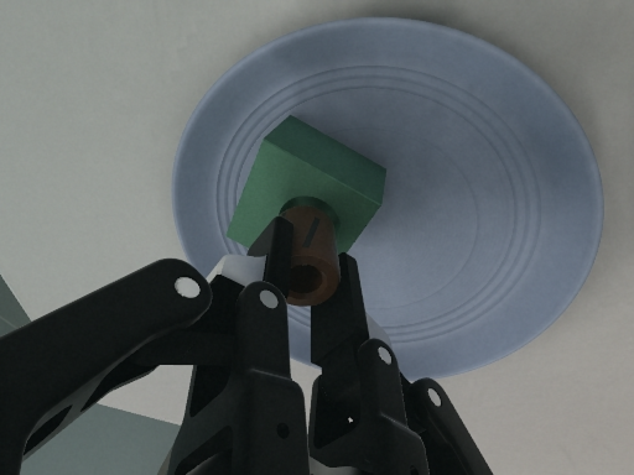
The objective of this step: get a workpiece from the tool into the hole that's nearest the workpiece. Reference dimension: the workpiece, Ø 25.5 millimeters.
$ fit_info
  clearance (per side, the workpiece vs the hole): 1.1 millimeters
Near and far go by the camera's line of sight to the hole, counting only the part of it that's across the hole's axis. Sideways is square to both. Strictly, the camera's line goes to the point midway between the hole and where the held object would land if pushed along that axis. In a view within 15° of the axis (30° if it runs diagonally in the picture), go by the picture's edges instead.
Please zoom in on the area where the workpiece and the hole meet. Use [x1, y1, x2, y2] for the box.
[230, 140, 370, 280]
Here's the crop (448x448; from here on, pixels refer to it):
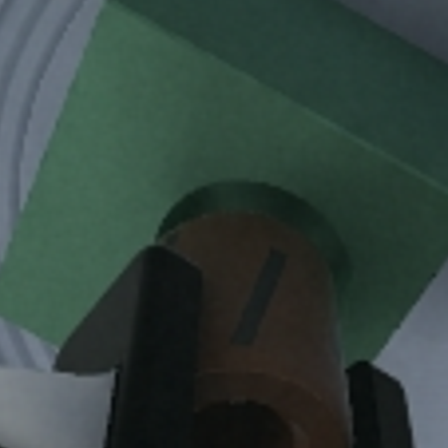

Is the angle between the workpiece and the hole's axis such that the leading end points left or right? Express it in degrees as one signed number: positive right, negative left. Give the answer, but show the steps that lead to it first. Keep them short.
Leading end at (235, 289)
20 mm back along its center line: (234, 388)
If it were straight, that would be at (191, 381)
The difference has a component of 42.0 px right
At about 8.73 px/mm, that's 42.0 / 8.73 = 4.8 mm
Its rear end leans asin(4.8 / 20) = 14° that way, so its leading end points left
Answer: -14
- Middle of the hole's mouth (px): (251, 272)
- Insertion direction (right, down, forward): [0.22, -0.55, 0.81]
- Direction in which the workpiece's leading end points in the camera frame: [-0.03, -0.58, 0.81]
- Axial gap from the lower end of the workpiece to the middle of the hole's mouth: 7.0 mm
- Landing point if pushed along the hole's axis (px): (248, 262)
